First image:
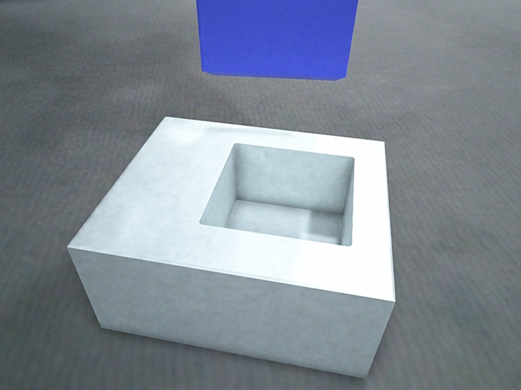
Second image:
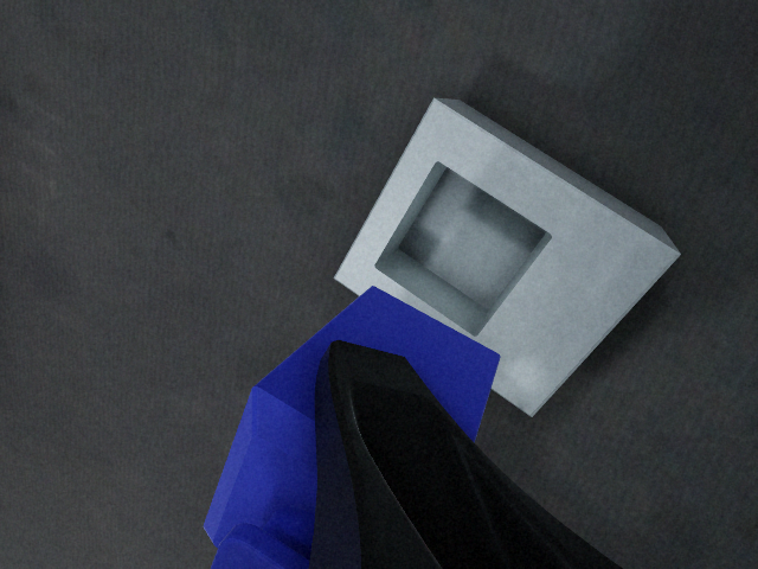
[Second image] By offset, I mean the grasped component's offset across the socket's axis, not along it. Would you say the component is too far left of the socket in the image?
Yes

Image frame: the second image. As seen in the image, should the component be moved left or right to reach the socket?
Right

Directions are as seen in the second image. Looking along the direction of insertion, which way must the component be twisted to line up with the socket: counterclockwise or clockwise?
clockwise

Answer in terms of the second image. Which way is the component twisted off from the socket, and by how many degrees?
Counterclockwise, 7°

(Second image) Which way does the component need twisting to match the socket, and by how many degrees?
Clockwise, 7°

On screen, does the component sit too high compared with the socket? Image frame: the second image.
No

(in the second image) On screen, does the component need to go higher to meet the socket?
Yes
